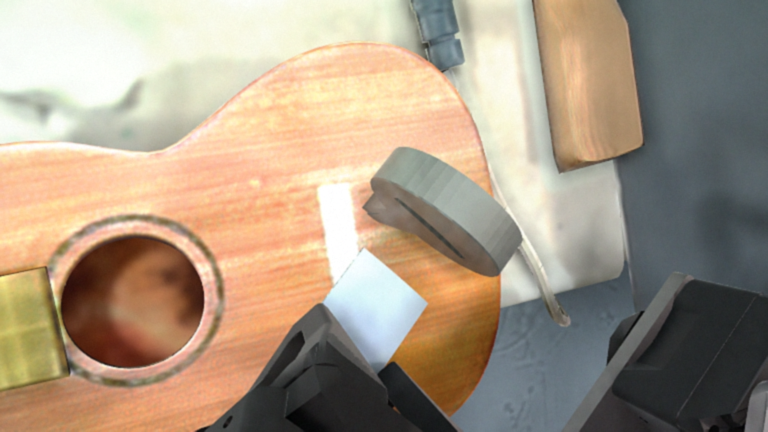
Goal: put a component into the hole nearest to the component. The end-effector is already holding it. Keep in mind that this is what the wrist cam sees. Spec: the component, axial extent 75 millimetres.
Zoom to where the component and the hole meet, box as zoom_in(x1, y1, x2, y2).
zoom_in(280, 130, 550, 400)
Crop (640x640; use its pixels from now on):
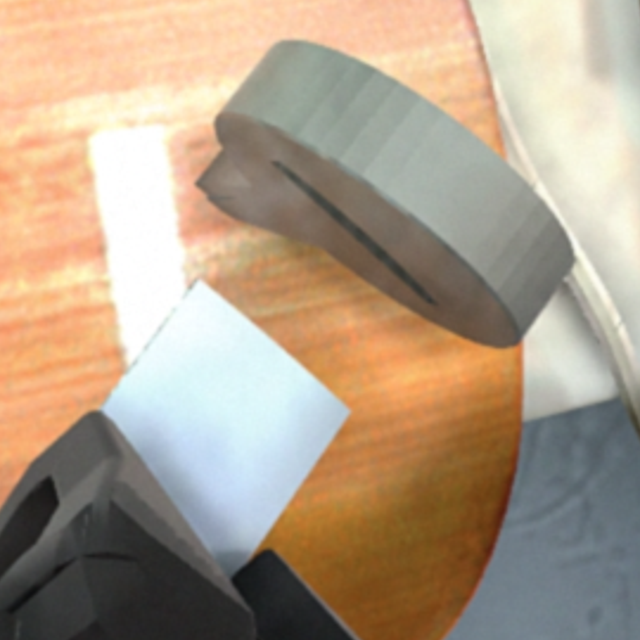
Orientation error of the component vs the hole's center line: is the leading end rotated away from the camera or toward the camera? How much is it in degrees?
away, 4°
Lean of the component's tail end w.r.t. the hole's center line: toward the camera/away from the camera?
toward
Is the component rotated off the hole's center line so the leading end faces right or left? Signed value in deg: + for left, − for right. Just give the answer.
1
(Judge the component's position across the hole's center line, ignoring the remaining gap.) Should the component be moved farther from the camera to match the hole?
Yes
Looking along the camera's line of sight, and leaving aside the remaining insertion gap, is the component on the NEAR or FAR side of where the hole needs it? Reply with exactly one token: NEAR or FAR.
NEAR
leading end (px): [276, 346]
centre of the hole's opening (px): [360, 235]
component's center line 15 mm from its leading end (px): [220, 424]
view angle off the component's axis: 79°
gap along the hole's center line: 23.5 mm
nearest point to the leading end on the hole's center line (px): [274, 350]
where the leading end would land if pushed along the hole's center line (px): [365, 229]
